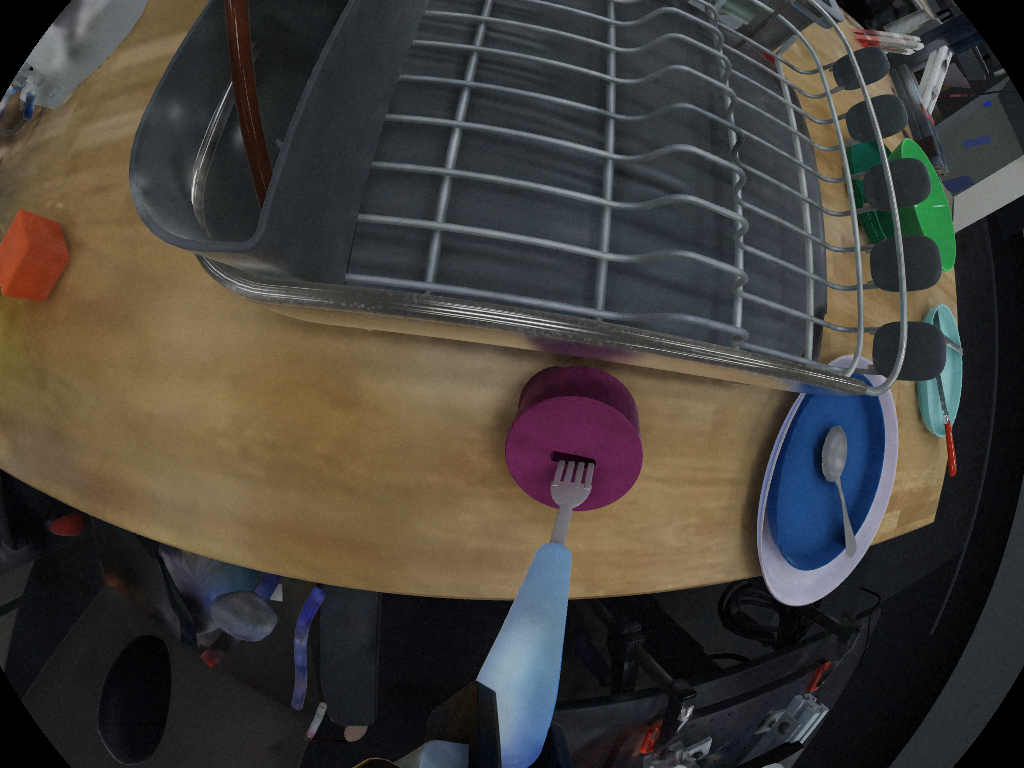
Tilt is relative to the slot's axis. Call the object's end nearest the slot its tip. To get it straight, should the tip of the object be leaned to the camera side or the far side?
Lean it 3.0° to the far side.
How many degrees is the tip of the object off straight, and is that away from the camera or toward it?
3.0°, toward the camera
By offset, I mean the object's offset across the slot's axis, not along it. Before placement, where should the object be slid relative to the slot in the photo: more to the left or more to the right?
It should be slid more to the left.
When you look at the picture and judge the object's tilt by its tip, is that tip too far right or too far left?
The tip is too far right.
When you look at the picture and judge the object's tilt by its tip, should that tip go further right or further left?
The tip should go further left.
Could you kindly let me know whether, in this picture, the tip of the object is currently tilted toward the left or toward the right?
The tip is tilted toward the right.
